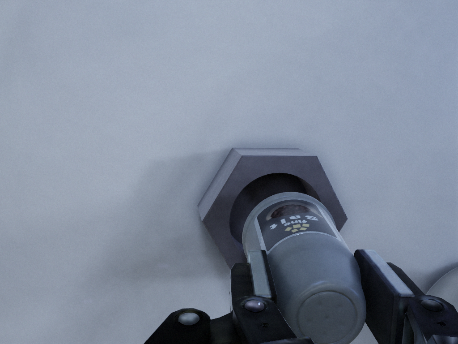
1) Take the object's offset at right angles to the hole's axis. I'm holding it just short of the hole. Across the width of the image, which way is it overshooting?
To the right.

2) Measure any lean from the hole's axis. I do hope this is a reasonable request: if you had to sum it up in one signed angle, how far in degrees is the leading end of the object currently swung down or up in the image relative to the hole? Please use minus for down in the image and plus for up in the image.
+3.0°

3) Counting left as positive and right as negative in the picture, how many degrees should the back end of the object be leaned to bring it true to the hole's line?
-6.4°

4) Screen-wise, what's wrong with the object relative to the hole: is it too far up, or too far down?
It's too far down on the screen.

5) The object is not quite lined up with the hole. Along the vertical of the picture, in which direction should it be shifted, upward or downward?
Upward

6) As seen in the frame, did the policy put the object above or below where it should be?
Below
